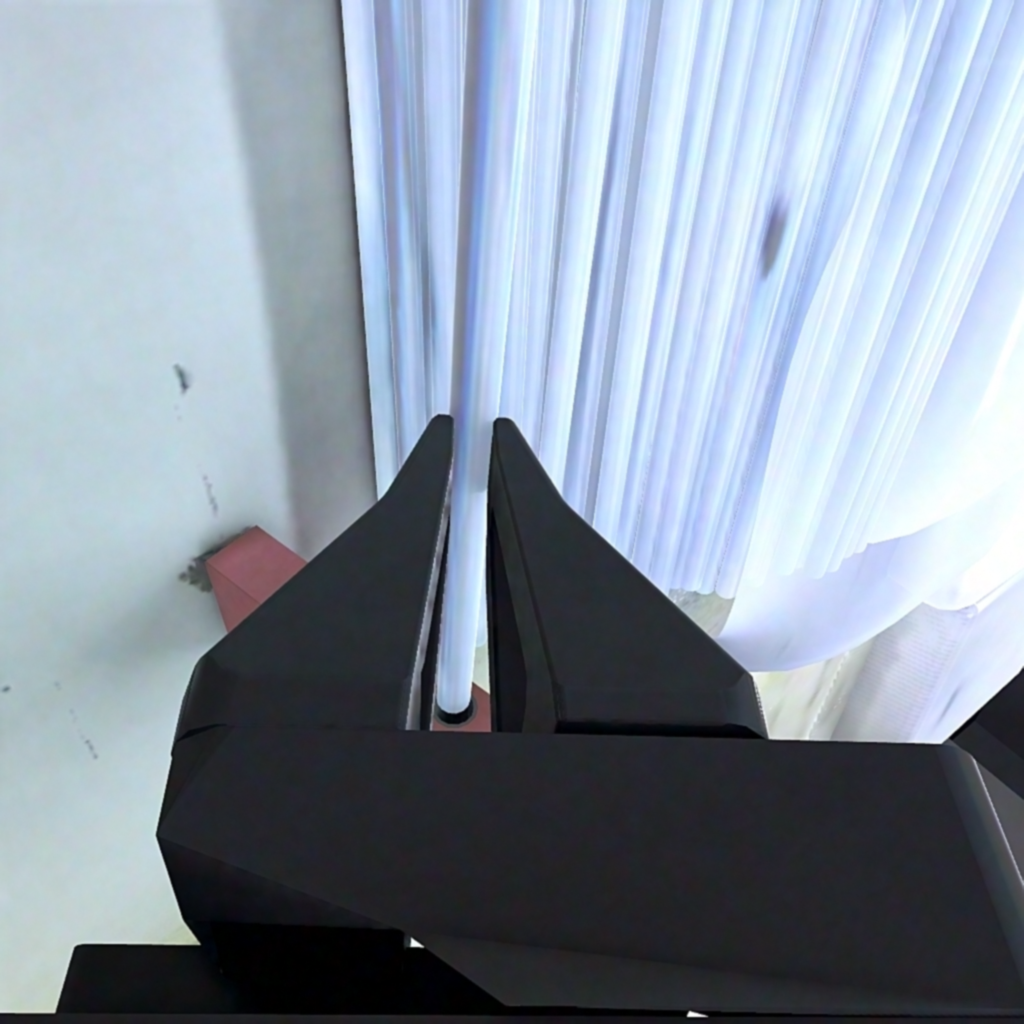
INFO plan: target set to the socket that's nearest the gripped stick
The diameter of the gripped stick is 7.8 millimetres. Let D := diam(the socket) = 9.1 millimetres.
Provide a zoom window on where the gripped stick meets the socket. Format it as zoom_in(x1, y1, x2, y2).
zoom_in(390, 600, 520, 730)
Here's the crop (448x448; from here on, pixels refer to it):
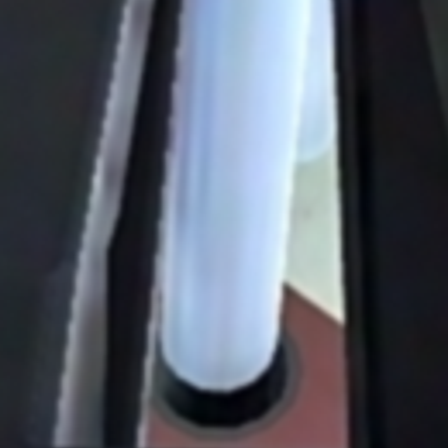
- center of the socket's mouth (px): (222, 371)
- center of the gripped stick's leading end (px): (218, 341)
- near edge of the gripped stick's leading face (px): (220, 394)
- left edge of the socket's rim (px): (155, 376)
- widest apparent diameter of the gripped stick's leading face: 115 px
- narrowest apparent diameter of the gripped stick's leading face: 102 px
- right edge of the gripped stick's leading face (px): (276, 339)
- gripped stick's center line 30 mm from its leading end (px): (235, 97)
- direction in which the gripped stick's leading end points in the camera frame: [-0.08, 0.64, 0.77]
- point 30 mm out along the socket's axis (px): (207, 101)
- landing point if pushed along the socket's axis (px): (219, 369)
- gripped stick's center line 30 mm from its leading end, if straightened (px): (203, 65)

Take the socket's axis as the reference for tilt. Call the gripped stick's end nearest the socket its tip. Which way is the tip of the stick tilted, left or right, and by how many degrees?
Left, 4 degrees

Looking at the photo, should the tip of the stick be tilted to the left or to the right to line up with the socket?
To the right.

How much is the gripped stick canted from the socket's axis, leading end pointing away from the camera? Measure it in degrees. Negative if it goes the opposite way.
5

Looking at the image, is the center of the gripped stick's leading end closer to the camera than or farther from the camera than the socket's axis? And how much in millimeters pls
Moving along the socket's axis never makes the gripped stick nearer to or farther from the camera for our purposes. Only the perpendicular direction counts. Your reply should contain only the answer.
farther, 0.2 mm
